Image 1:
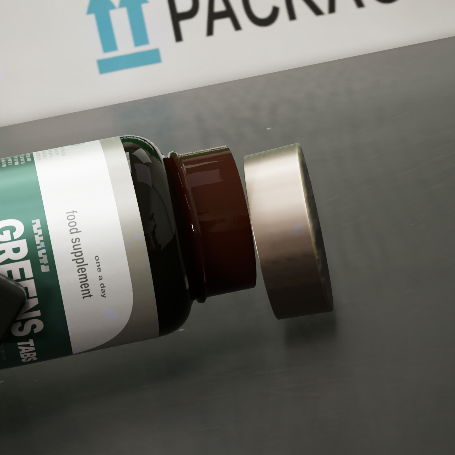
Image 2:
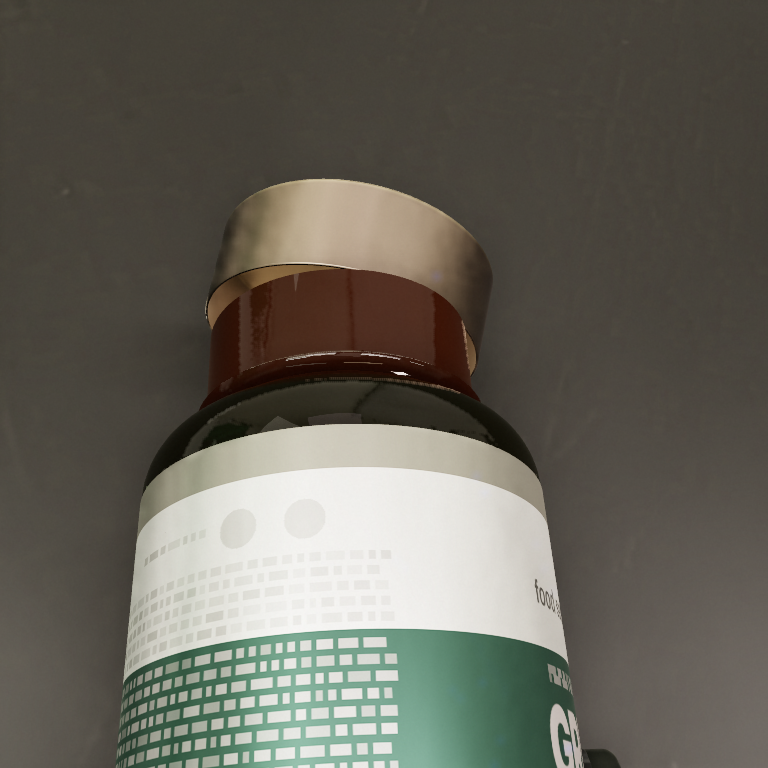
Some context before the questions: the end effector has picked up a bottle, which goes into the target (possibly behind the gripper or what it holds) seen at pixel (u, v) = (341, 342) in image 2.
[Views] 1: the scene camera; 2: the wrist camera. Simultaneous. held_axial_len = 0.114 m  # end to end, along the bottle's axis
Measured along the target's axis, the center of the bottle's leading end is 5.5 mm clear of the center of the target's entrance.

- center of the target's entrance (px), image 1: [262, 237]
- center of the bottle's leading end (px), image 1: [239, 216]
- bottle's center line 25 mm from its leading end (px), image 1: [161, 232]
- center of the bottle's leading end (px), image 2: [339, 346]
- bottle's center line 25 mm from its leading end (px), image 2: [342, 474]
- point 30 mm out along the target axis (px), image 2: [308, 490]
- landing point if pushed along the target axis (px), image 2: [345, 320]
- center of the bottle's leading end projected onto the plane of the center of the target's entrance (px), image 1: [256, 213]

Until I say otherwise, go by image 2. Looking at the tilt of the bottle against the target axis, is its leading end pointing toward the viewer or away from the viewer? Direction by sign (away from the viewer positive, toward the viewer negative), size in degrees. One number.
+6

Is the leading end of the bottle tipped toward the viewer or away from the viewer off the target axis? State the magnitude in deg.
6° away

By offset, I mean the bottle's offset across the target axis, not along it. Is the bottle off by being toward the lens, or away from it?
Toward the lens, 8.6 mm.

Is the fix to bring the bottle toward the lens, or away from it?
Away from the lens, 8.6 mm.

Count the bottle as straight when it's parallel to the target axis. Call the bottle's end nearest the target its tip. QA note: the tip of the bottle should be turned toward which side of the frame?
Right

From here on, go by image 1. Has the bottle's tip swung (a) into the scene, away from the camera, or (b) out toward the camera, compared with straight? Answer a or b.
a

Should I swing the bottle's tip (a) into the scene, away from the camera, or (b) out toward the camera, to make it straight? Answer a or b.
b
